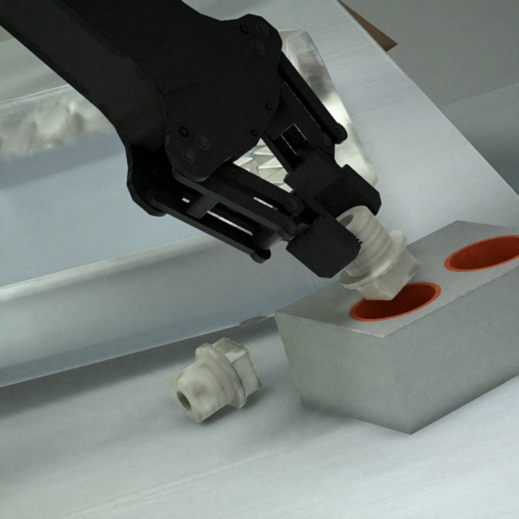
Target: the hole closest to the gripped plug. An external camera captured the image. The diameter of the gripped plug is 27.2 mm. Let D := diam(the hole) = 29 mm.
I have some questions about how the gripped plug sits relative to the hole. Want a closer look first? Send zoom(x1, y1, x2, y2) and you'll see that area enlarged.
zoom(290, 160, 480, 350)
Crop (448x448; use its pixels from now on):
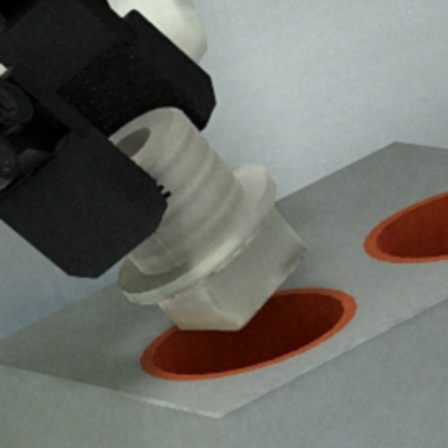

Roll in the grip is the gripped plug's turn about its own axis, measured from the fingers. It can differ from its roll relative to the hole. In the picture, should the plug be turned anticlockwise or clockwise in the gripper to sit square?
anticlockwise

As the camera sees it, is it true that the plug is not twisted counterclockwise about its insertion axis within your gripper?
Yes

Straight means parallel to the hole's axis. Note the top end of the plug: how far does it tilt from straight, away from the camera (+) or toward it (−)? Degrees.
-5°

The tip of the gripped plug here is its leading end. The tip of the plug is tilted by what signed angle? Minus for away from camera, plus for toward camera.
-5°

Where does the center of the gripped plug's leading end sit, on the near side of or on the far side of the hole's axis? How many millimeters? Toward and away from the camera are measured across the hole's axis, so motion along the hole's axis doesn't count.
0.7 mm to the far side

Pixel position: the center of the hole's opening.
x=248, y=333

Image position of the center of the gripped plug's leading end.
x=245, y=291

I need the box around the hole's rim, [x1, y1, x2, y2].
[152, 293, 344, 375]

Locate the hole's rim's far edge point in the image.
x=239, y=303

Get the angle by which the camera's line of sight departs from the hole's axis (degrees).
71

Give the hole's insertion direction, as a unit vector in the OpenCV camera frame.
[0.28, 0.92, 0.28]

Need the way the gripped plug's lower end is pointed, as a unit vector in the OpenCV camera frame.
[0.62, 0.72, 0.31]

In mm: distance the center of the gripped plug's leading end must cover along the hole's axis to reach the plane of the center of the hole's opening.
6.0 mm

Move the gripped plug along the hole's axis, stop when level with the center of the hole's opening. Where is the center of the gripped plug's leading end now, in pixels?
x=256, y=329

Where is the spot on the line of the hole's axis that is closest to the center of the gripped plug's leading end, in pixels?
x=237, y=296
